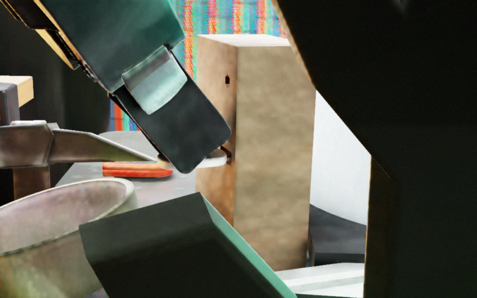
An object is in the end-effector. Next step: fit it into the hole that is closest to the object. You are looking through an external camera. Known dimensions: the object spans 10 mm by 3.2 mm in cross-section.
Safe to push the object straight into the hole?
Not yet. Roll the object 6.9° counterclockwise, as seen from its tail end. Shift the object 5.2 mm away from the camera. Then push it straight in.
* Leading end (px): (225, 156)
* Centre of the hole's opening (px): (225, 155)
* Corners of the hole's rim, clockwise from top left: (220, 144), (231, 152), (231, 166), (220, 158)
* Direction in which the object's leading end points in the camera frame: [0.94, -0.08, 0.34]
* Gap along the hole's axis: 2.0 mm
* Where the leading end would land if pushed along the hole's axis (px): (230, 155)
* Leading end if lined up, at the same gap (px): (220, 155)
